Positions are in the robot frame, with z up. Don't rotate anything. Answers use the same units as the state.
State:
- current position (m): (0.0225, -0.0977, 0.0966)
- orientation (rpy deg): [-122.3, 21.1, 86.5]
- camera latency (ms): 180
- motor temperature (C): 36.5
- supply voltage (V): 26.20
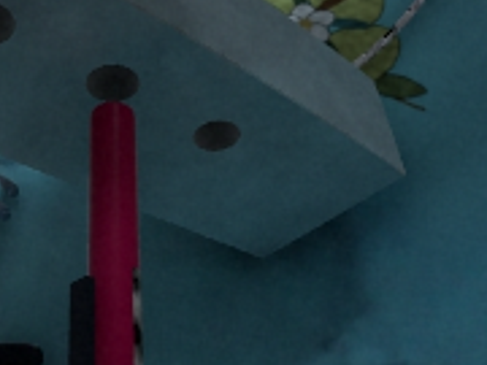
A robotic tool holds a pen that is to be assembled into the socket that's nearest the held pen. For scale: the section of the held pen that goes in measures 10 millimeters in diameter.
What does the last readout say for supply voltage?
26.20 V
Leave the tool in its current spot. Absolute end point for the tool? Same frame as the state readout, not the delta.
(0.0225, -0.0977, 0.0966)
